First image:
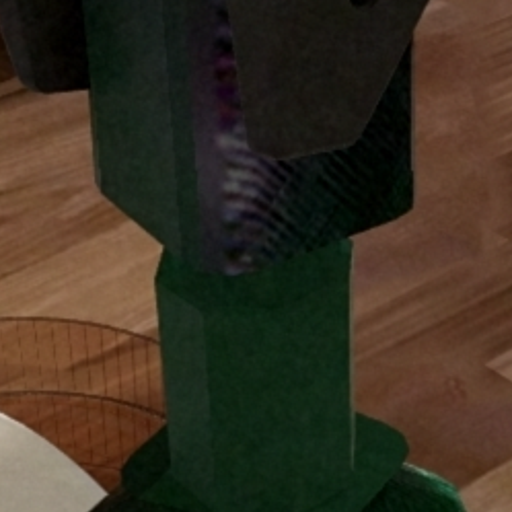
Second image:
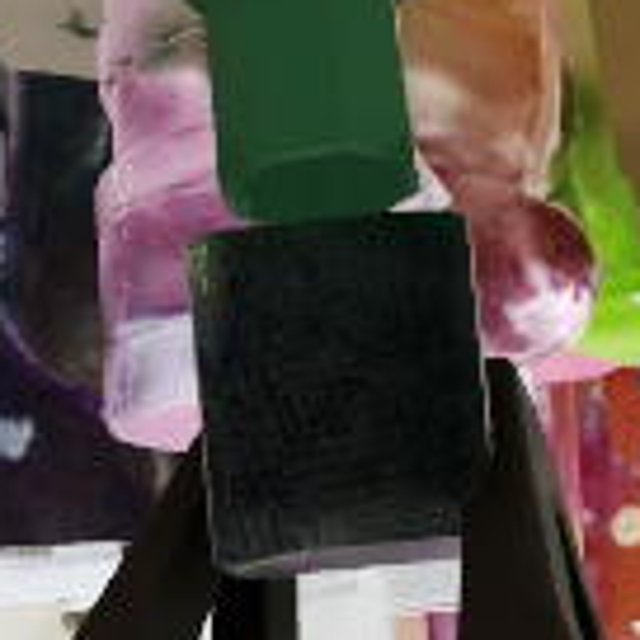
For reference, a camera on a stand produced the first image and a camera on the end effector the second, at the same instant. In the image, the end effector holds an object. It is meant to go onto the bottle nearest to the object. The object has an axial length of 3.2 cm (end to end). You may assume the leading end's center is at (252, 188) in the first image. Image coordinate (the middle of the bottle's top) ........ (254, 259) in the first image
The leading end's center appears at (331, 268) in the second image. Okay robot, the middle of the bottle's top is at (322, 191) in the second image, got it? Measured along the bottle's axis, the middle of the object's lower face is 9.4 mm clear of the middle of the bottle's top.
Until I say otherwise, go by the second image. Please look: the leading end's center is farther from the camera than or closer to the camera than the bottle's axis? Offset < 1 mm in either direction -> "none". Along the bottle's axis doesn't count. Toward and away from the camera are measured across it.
none

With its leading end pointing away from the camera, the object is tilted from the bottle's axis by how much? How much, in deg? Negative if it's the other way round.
1

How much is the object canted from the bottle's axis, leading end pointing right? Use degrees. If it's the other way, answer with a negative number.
1
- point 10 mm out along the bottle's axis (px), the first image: (251, 184)
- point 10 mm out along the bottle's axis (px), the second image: (331, 273)
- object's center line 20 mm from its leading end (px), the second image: (348, 443)
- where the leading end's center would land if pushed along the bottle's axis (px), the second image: (322, 191)
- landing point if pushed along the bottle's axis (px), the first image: (255, 259)

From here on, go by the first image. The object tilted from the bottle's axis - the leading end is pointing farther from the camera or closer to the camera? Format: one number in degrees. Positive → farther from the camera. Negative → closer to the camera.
-1
